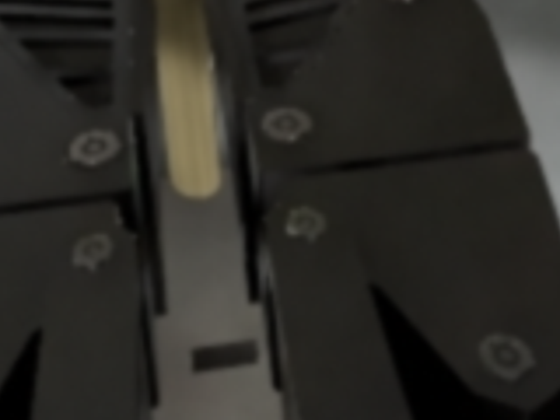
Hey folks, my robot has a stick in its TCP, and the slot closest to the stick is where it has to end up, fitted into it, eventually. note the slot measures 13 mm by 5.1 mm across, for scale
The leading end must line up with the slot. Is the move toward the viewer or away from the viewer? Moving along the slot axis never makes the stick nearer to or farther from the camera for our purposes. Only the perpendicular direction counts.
toward
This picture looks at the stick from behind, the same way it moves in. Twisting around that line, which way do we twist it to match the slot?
Counterclockwise.
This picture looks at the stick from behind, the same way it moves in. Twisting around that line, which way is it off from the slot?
Clockwise.
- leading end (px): x=197, y=194
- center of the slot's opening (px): x=225, y=355
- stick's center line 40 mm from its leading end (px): x=179, y=12
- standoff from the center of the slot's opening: 31.4 mm
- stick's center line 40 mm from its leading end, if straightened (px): x=176, y=11
